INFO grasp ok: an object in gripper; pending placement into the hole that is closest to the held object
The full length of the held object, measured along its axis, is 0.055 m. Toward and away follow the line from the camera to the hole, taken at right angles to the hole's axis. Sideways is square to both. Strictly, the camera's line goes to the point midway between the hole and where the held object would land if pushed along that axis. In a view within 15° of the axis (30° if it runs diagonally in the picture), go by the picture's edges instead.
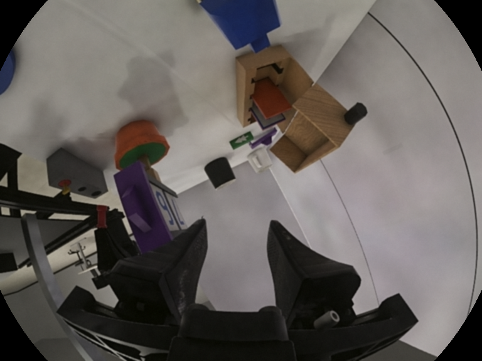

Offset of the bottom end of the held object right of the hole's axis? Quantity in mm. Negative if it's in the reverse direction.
+4.3
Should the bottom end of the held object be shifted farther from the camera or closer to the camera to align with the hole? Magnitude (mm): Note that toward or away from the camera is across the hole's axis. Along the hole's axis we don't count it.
Unclear from this view: somewhere between 13.0 mm closer and 8.0 mm farther. A closer look or another angle would help.
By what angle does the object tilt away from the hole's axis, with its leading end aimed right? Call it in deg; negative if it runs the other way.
+22
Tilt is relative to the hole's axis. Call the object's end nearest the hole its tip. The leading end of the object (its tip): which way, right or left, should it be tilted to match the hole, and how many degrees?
Left, 22°
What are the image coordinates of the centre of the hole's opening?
(96, 193)
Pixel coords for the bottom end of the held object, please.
(102, 205)
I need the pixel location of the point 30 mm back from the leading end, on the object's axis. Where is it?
(101, 221)
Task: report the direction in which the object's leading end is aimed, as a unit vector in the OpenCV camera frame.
[-0.04, -0.98, 0.20]
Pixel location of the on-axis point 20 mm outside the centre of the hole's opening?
(99, 203)
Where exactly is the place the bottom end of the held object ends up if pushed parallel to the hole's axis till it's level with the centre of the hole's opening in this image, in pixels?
(98, 193)
